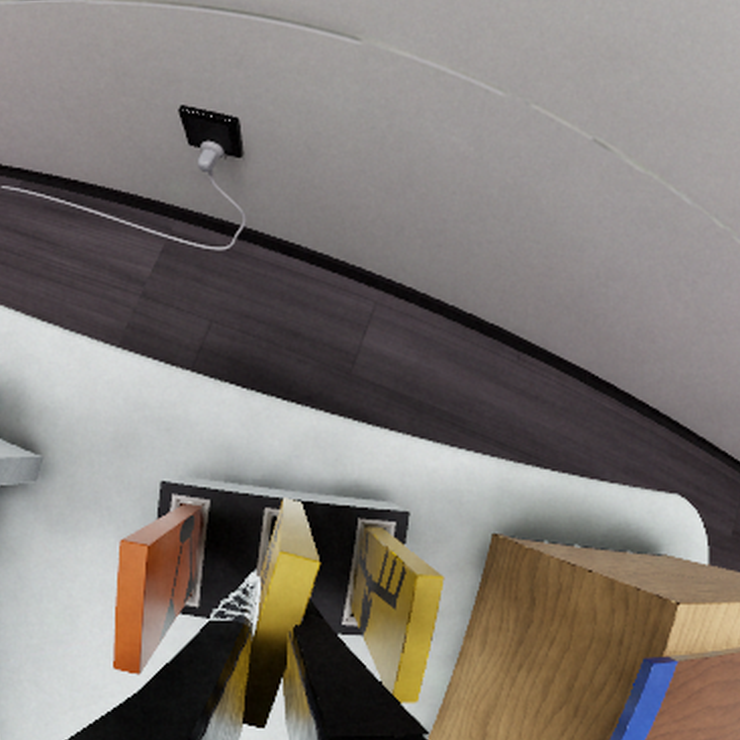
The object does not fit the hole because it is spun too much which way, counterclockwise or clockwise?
clockwise
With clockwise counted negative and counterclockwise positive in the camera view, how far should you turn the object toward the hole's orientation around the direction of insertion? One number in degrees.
+9°
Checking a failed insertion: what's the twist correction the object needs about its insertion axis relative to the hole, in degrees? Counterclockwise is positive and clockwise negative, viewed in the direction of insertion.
9°
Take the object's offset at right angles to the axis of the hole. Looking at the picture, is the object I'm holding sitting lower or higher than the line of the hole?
higher
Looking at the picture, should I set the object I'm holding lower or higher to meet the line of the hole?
lower
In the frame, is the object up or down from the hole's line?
It's up from the line in the frame.
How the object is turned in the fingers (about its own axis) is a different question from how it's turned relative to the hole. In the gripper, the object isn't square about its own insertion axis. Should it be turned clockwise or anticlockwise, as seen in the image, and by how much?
anticlockwise, 13°
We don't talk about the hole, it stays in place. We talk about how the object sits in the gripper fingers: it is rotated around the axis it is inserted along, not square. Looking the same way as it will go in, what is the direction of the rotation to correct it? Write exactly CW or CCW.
CCW
